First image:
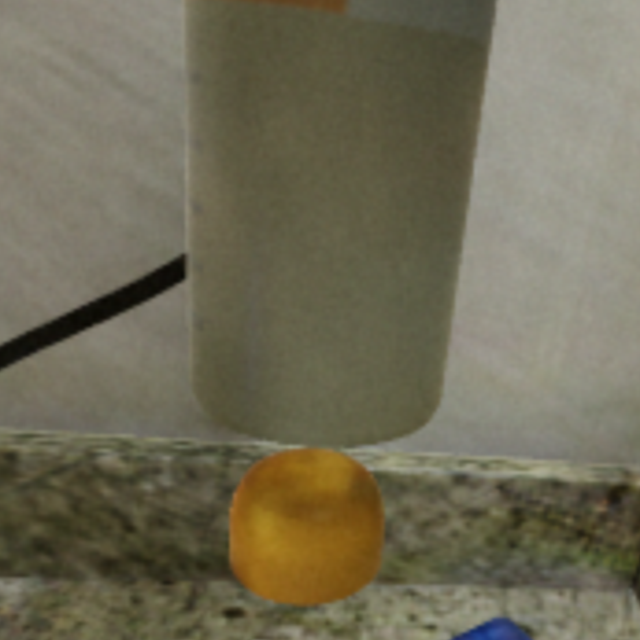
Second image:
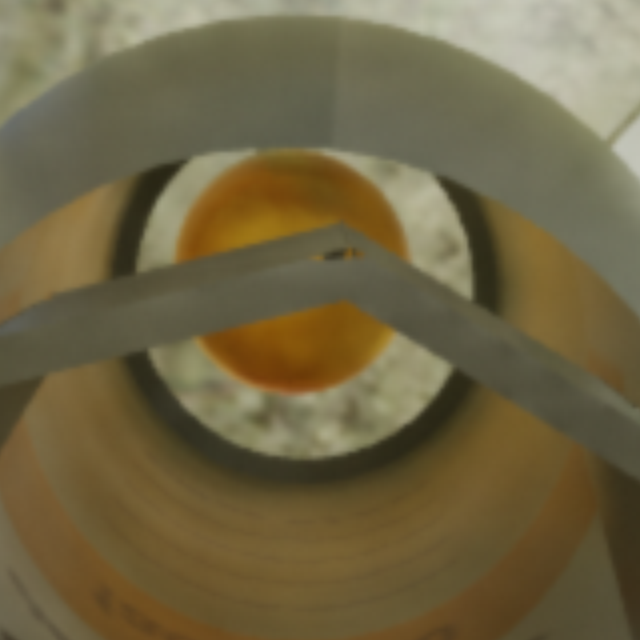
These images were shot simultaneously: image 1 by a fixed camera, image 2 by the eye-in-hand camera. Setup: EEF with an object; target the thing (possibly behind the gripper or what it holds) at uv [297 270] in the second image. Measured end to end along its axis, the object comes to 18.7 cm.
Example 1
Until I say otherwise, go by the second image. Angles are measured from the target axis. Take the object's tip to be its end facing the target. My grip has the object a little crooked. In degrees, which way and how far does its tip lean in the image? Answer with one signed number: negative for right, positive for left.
-3°
